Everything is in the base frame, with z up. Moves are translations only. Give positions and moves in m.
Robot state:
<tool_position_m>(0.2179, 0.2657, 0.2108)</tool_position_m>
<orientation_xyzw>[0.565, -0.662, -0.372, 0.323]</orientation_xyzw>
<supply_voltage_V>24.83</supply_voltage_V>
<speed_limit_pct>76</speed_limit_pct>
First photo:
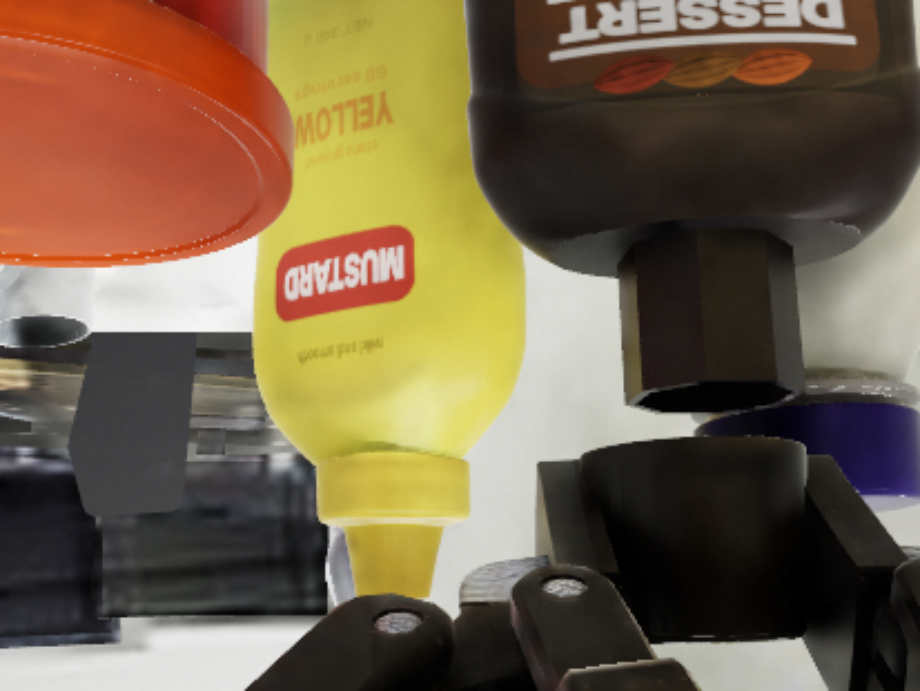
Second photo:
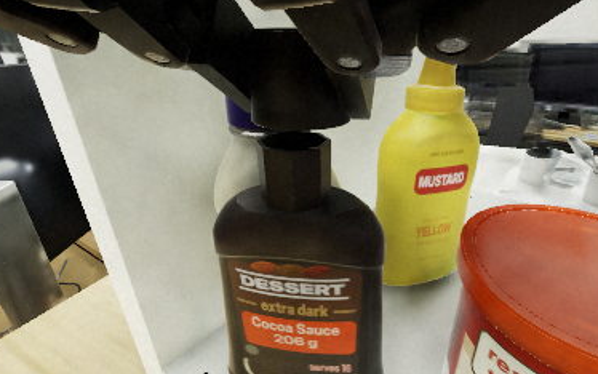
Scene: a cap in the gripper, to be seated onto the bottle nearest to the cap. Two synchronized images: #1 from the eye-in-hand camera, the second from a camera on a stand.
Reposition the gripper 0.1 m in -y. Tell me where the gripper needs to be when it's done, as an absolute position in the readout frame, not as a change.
(0.2179, 0.1657, 0.2108)
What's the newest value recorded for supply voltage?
24.83 V
